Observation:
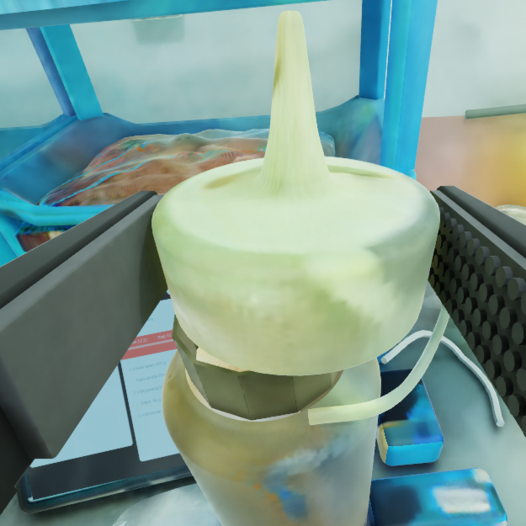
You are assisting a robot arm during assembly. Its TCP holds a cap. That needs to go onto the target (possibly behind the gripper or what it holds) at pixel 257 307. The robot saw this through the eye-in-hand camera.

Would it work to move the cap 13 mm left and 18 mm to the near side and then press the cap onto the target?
Not yet. That move goes the wrong way. Swing the cap's upper end 4° left and 4° to the near side, pivoting on its leading end. Move the cap 13 mm left and 18 mm to the far side. Then slide it straight on.
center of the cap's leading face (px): (298, 288)
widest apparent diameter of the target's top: 173 px
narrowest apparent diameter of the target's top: 113 px
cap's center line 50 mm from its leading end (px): (292, 72)
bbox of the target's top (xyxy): [172, 257, 343, 375]
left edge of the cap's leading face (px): (176, 299)
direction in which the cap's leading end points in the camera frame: [0.02, 0.79, 0.62]
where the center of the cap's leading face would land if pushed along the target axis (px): (303, 339)
